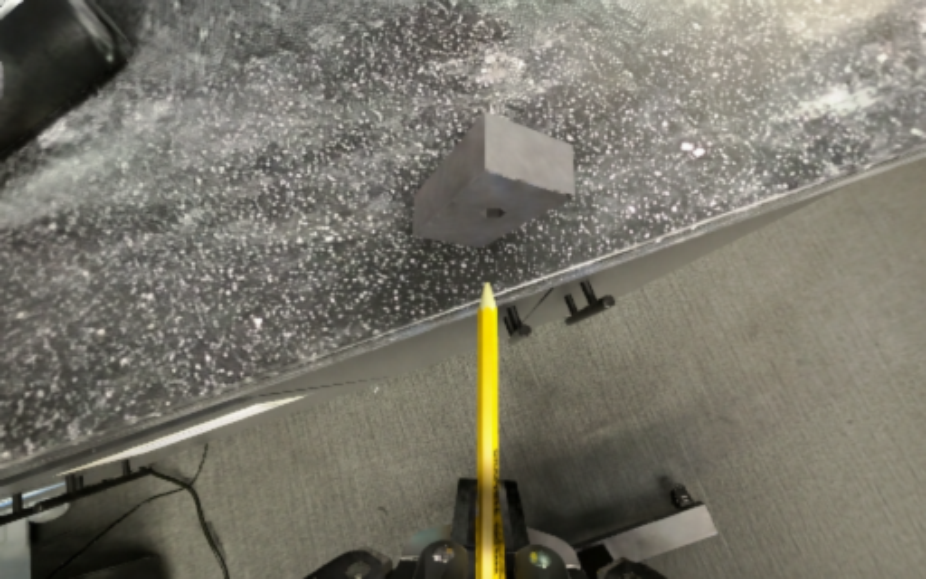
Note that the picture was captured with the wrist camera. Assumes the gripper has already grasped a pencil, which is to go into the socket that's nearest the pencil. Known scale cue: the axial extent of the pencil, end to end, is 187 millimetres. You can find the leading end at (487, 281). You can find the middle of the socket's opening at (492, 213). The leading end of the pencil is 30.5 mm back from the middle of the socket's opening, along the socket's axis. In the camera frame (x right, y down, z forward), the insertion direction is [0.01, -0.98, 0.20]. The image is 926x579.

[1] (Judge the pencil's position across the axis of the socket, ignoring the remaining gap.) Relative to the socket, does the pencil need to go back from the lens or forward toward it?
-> Back from the lens, 4 mm.
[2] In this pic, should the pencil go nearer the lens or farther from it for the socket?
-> Farther
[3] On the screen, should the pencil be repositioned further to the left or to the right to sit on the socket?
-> It should be repositioned further to the right.
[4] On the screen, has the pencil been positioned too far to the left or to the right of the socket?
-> It has been positioned too far to the left.
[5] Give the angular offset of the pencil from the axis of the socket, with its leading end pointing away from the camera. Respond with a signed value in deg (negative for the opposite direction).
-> -2
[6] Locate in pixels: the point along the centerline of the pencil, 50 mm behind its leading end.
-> (487, 415)
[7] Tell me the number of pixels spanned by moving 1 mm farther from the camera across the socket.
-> 1.0
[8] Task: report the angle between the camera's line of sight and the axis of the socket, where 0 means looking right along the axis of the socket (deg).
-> 66 degrees
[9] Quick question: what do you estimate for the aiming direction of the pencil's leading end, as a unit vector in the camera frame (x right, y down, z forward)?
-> [0.01, -0.99, 0.16]
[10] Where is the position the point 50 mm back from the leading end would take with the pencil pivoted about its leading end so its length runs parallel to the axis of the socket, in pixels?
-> (487, 416)
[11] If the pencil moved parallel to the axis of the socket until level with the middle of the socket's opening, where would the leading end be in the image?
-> (487, 209)
